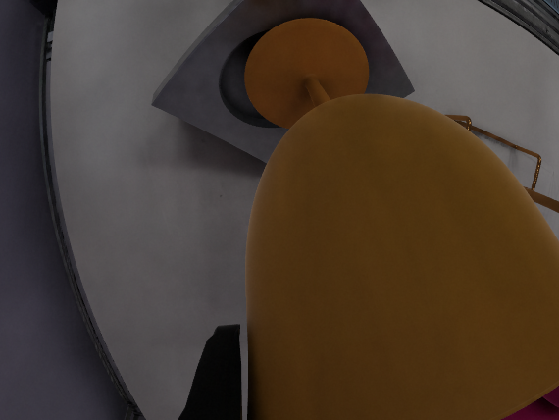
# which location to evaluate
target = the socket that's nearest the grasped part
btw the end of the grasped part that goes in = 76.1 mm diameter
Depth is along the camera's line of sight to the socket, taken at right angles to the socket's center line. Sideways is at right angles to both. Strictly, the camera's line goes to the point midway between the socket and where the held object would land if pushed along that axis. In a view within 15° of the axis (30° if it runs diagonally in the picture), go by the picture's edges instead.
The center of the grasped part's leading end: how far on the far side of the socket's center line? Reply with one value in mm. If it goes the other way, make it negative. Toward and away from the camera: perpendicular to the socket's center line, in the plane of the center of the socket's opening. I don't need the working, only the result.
-2.9
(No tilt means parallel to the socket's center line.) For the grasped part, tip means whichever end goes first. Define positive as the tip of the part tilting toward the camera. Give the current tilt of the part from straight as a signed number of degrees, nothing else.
-11
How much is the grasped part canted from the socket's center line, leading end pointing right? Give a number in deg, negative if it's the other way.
0
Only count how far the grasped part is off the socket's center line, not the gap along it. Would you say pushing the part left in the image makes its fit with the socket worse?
No
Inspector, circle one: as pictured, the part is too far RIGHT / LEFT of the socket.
Right
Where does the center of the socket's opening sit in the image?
(281, 83)
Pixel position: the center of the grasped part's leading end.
(308, 77)
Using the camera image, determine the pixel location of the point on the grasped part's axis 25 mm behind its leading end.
(317, 94)
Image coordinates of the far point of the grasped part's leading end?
(327, 124)
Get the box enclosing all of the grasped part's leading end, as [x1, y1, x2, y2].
[244, 17, 367, 129]
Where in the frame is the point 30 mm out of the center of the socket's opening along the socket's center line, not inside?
(291, 110)
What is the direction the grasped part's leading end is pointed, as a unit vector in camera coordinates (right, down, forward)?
[-0.10, -0.80, 0.59]
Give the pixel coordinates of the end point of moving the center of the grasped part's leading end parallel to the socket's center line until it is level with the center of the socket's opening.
(304, 69)
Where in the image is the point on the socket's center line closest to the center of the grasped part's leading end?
(284, 91)
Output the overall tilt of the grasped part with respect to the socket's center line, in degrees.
11
